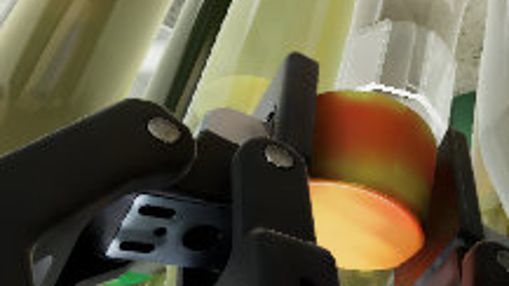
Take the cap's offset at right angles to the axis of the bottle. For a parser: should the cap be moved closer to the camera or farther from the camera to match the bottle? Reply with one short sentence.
It should be moved closer to the camera.

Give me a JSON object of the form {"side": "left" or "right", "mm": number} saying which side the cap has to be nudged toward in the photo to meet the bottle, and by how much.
{"side": "right", "mm": 4}

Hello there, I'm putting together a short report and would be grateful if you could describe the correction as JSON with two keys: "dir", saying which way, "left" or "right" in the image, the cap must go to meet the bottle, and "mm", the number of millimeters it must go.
{"dir": "right", "mm": 4}

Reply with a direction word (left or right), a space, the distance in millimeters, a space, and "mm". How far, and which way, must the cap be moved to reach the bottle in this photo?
right 4 mm

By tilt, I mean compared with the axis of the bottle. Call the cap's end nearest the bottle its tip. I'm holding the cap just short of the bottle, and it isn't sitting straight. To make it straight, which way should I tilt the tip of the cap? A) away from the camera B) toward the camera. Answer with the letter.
A
